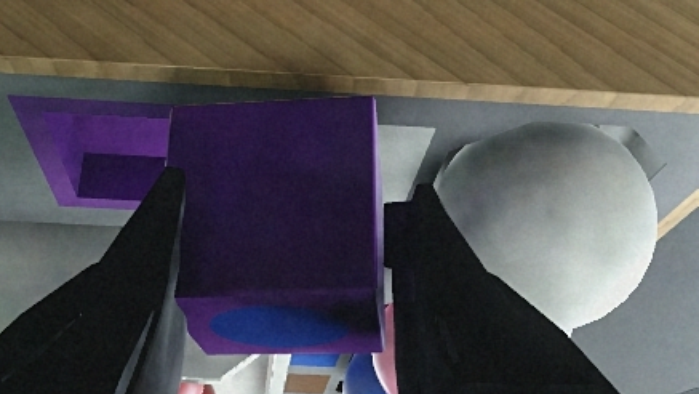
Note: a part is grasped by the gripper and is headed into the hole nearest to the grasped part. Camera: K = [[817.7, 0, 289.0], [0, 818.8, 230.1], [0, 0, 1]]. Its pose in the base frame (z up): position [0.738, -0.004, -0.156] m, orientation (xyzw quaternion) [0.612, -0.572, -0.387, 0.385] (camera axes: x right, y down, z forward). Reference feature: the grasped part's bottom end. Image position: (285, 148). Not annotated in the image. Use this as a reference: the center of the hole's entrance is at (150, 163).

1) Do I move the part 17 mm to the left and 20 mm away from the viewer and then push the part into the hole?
Not yet. Twist the part 12° clockwise, as seen from its back end. Then make that move, and slide it straight in.
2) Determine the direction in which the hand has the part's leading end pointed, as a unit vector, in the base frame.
[0.00, 0.01, -1.00]
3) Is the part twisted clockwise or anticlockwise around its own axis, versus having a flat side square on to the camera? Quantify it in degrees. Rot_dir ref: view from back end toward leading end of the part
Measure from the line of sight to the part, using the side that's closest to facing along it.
anticlockwise, 9°
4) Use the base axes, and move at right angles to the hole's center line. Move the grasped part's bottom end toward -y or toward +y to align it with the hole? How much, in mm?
+y, 19 mm
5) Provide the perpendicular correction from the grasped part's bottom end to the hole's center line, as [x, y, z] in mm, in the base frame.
[-19.0, 18.7, 0.0]
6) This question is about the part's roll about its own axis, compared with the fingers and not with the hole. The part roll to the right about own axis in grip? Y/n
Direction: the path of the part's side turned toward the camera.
no
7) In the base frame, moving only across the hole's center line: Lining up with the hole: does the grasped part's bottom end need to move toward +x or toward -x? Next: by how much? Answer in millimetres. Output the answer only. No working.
-x, 19 mm
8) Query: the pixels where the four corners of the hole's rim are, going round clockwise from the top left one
(41, 110), (240, 123), (238, 206), (74, 196)
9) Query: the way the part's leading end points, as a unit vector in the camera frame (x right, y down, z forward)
[0.03, -0.91, 0.40]
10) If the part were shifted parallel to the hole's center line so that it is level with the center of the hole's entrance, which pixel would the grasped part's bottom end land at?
(287, 96)
